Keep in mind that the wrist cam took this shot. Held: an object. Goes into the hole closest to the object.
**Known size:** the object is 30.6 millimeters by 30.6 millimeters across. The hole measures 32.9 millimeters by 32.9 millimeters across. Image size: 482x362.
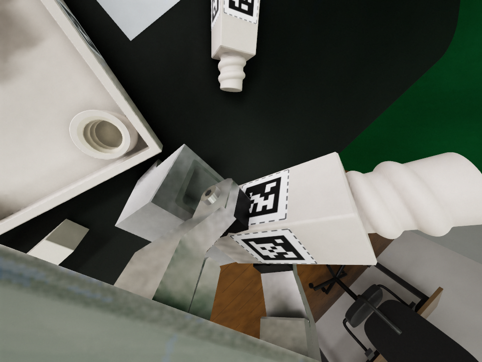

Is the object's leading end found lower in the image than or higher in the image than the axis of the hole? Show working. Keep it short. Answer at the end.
Leading end at (229, 225), hole at (209, 195)
Gap along the axis ≈ 10.5 mm
Pushed straight in, it lands at (216, 230)
Its miss has a component of 35.7 px down in the image
Scale that way ≈ 1.56 px/mm
Offset = 35.7 / 1.56 = 22.9 mm
So: Lower
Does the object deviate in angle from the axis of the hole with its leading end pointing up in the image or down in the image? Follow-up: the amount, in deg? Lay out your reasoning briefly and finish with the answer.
Leading end at (229, 225)
50 mm back along its center line: (319, 210)
If it were straight, that would be at (314, 192)
The difference has a component of 15.8 px down in the image
At about 2.42 px/mm, that's 15.8 / 2.42 = 6.5 mm
Its rear end leans asin(6.5 / 50) = 7° that way, so its leading end points up in the image
So: 7° up
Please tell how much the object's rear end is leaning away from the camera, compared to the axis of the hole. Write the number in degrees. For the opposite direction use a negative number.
-7
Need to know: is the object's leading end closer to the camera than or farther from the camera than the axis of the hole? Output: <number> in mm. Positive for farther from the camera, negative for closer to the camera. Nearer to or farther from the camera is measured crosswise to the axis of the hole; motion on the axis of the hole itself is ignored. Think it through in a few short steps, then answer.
Leading end at (229, 225), hole at (209, 195)
Gap along the axis ≈ 10.5 mm
Pushed straight in, it lands at (216, 230)
Its miss has a component of 7.5 px closer to the camera
Scale that way ≈ 1.04 px/mm
Offset = 7.5 / 1.04 = 7.2 mm
So: -7.2
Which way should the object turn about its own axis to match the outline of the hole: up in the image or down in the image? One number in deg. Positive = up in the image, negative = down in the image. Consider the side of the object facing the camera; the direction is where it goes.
-6
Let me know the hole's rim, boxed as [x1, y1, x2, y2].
[181, 164, 227, 227]
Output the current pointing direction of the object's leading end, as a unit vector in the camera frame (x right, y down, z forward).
[-0.78, 0.29, 0.56]
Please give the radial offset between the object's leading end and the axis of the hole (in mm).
24.0
